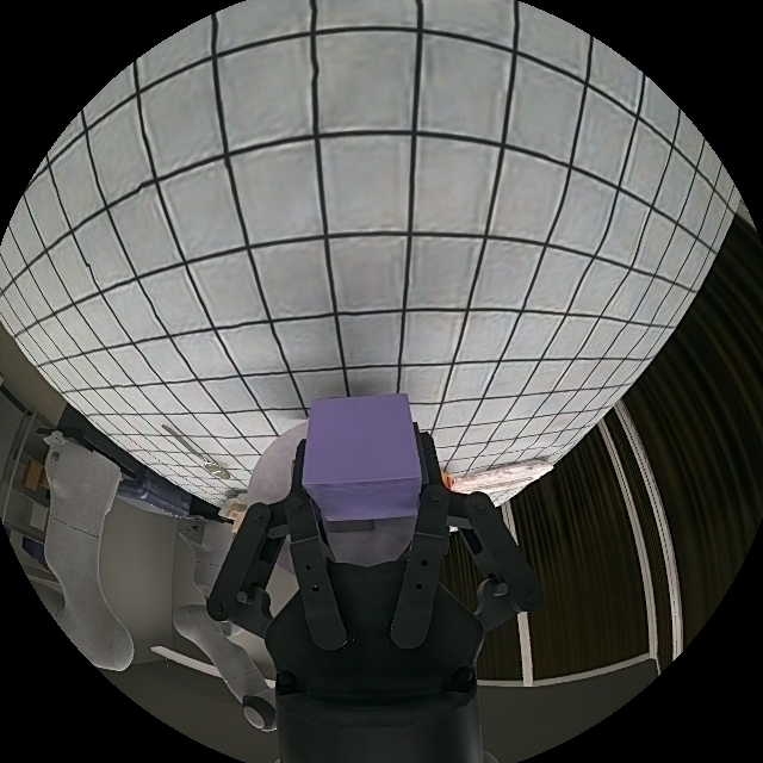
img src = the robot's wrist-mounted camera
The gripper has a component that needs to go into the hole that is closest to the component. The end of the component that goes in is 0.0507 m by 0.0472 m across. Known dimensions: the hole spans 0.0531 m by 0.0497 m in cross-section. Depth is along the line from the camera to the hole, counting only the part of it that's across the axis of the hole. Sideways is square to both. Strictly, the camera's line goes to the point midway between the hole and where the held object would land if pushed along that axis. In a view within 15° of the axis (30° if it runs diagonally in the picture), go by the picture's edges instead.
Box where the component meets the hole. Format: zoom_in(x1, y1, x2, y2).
zoom_in(220, 310, 490, 580)
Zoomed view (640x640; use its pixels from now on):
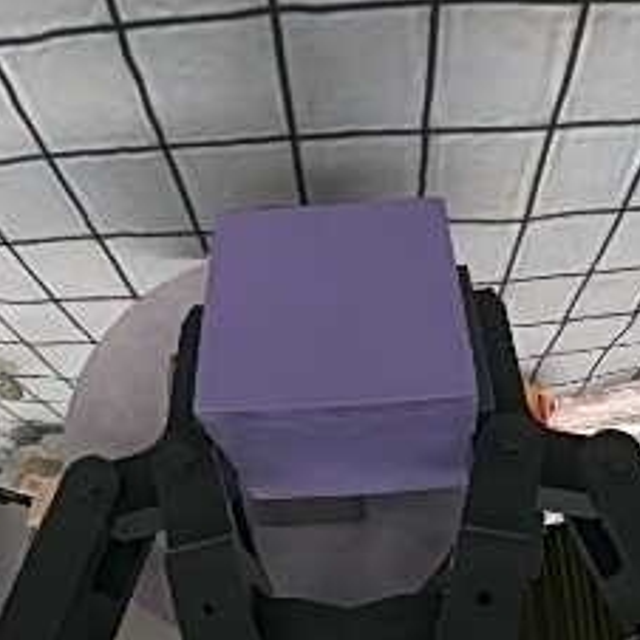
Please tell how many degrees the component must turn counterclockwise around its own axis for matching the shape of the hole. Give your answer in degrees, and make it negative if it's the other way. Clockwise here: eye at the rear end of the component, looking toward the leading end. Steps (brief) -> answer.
Across its leading end, its midline runs from (254, 413) to (458, 399)
Matched to the hole, that would run from (254, 413) to (458, 398)
So it's rolled about 0°
=> 0
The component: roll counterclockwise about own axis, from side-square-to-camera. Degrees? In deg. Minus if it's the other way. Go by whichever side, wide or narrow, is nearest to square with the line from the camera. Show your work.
Across its leading end, its midline runs from (254, 413) to (458, 399)
Square to the camera, that would run from (255, 423) to (456, 389)
So it's rolled about 7° clockwise
=> -7
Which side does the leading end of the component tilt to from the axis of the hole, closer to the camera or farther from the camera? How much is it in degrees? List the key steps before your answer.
If it were straight, the component would be seen about 17° from end-on
It's seen about 26° from end-on
Its rear end leans 26 - 17 = 9° farther from the camera, so its leading end points closer to the camera
=> 9 degrees closer
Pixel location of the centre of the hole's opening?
(259, 435)
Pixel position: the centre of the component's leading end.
(356, 408)
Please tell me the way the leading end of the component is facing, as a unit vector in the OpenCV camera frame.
[0.05, 0.73, 0.69]
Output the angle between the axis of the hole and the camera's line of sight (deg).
18
